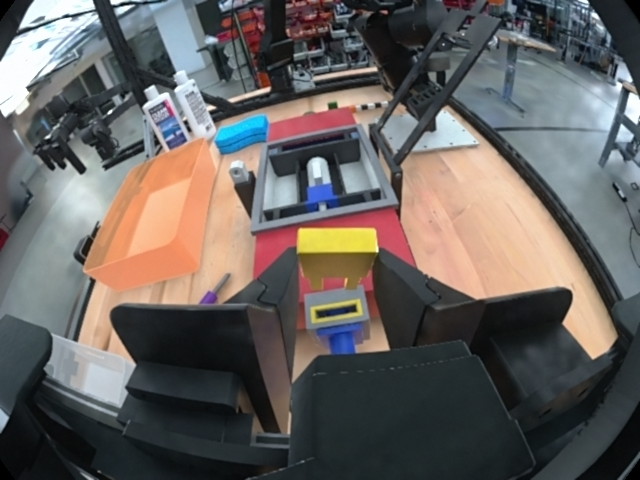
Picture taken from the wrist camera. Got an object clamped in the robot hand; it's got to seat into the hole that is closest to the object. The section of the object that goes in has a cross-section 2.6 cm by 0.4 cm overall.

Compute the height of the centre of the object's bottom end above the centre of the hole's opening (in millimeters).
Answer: 28.0 mm
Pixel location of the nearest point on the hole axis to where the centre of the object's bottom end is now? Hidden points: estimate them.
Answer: (329, 292)
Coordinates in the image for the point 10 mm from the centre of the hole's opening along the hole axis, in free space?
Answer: (334, 305)
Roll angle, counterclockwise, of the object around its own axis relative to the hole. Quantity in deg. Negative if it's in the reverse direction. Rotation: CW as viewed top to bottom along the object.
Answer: -7
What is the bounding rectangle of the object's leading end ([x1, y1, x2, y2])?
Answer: [312, 286, 354, 291]
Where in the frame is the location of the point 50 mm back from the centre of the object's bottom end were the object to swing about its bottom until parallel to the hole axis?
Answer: (317, 234)
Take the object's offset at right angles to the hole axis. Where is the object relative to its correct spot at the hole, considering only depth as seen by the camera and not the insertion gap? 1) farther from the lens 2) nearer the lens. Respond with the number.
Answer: 1
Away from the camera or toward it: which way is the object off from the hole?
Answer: away
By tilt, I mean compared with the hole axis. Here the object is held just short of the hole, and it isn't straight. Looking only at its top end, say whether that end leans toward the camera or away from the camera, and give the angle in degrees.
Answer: Toward the camera, 13°
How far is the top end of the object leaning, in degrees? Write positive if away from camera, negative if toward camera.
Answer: -13°
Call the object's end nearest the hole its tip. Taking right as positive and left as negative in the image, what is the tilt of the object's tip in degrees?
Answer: -6°
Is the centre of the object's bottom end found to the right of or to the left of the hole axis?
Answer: right
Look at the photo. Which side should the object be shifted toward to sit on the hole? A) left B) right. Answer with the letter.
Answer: A
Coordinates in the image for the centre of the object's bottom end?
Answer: (333, 288)
